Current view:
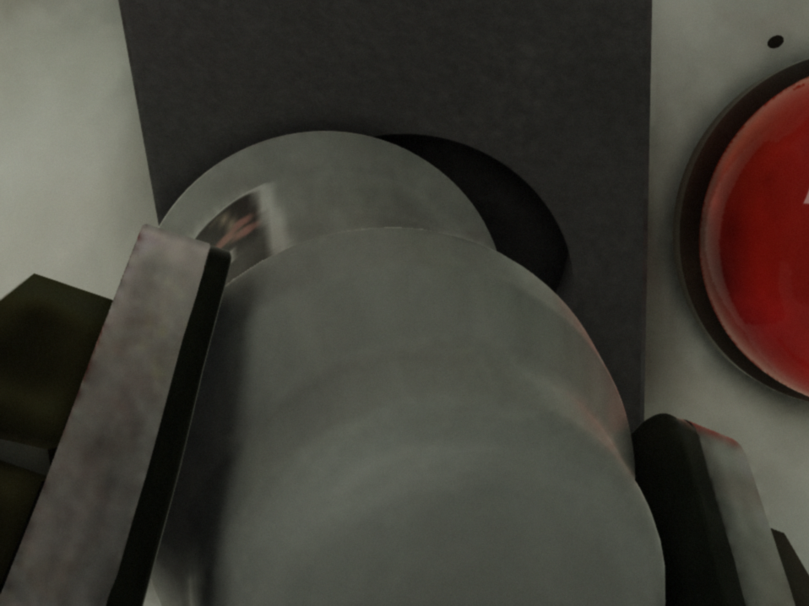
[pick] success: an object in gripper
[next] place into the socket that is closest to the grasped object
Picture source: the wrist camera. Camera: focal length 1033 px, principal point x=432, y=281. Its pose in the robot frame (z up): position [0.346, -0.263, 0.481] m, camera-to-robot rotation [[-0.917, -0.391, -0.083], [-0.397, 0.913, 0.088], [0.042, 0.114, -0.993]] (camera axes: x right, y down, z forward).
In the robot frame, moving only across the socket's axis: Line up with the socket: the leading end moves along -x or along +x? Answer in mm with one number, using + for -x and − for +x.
10
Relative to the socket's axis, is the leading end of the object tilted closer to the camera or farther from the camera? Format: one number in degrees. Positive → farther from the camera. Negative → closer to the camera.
14
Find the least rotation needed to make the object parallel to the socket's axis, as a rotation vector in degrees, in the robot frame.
[-15, 11, -4]
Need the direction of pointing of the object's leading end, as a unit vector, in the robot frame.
[0.20, -0.06, -0.98]
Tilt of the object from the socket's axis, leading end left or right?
left
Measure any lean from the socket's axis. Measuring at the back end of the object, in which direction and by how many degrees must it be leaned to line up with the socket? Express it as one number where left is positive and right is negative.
+13°
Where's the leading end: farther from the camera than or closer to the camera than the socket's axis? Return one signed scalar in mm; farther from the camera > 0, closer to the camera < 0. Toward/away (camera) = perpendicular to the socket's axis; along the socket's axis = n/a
-3
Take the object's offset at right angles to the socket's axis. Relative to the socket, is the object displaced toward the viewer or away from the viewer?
Toward the viewer
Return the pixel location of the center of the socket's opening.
x=409, y=292
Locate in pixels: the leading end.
x=324, y=312
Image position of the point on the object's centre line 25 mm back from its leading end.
x=351, y=381
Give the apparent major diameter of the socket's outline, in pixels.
326
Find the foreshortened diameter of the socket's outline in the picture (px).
295
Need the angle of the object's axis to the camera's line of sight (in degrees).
17
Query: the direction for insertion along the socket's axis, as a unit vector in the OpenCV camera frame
[0.09, -0.40, 0.91]
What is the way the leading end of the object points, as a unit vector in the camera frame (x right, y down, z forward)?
[-0.20, -0.24, 0.95]
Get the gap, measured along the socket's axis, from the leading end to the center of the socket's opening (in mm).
19
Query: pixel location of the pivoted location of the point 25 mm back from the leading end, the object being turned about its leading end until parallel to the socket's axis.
x=279, y=419
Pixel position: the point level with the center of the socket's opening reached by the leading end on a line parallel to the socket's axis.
x=350, y=253
